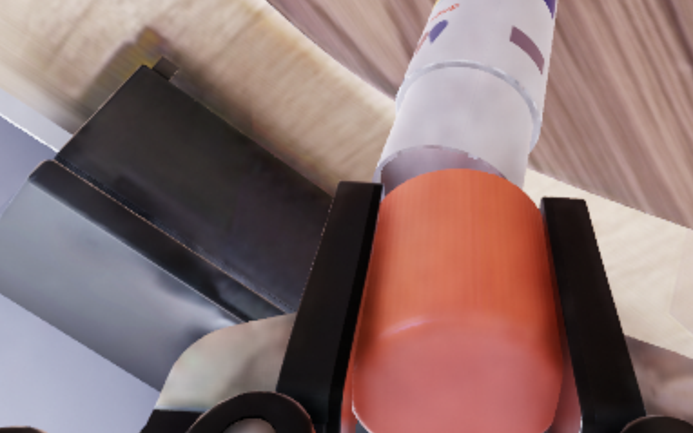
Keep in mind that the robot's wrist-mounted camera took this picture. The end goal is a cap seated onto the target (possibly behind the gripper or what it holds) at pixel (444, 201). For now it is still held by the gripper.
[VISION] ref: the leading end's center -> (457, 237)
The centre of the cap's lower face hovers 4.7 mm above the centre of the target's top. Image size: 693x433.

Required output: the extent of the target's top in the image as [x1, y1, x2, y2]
[371, 145, 519, 251]
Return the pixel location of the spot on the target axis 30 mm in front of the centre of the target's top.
(391, 393)
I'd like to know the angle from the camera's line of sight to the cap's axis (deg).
44.5°
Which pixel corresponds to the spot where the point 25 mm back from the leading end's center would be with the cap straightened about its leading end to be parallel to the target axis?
(417, 405)
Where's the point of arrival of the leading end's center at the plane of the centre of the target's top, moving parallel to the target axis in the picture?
(463, 213)
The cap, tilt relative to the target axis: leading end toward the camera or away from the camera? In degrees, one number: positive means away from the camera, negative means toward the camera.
9.0
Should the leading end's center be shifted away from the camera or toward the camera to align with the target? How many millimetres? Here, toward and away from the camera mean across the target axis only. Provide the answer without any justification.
Toward, 1.7 mm
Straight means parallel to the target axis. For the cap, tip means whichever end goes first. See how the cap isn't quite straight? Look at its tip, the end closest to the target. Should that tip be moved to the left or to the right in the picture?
Right
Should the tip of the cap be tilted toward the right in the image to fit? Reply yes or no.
yes
